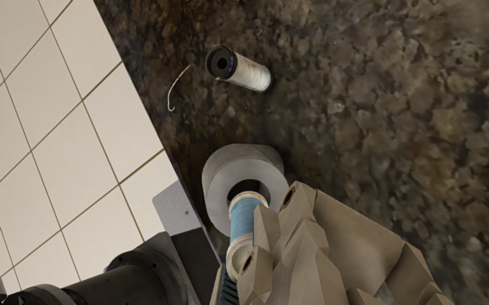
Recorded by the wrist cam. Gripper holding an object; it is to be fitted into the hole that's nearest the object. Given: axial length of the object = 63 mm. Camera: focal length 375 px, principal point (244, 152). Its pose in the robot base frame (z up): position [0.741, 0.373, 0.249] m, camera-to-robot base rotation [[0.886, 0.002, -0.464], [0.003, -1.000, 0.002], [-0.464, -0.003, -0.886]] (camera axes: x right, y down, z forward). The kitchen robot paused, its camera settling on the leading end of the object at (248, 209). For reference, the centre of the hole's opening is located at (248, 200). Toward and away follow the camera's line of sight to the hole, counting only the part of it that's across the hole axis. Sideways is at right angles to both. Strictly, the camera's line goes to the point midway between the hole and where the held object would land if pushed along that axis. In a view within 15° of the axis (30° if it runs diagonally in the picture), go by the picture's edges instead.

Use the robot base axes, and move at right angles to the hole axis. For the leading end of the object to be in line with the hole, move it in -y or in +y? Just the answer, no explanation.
+y

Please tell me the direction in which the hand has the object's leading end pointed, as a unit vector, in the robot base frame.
[-0.47, 0.18, -0.86]

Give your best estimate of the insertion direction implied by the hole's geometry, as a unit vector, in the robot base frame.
[-0.59, 0.18, -0.79]

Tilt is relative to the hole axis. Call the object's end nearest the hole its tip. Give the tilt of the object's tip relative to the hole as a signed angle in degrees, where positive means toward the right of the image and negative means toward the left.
+7°

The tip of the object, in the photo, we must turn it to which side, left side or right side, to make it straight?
left

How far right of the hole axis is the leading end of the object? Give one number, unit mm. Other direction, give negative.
-2

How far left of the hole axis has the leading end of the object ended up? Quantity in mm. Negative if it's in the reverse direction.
2

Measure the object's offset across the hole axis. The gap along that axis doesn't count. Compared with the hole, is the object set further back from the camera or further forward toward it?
Further back

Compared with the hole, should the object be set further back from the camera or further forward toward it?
Further forward
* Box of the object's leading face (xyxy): [229, 190, 268, 227]
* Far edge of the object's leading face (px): (257, 225)
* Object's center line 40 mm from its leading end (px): (251, 240)
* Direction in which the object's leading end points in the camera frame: [-0.02, -0.18, 0.98]
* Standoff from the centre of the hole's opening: 1 mm
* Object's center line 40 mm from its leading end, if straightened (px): (264, 240)
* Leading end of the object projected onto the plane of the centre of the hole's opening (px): (248, 208)
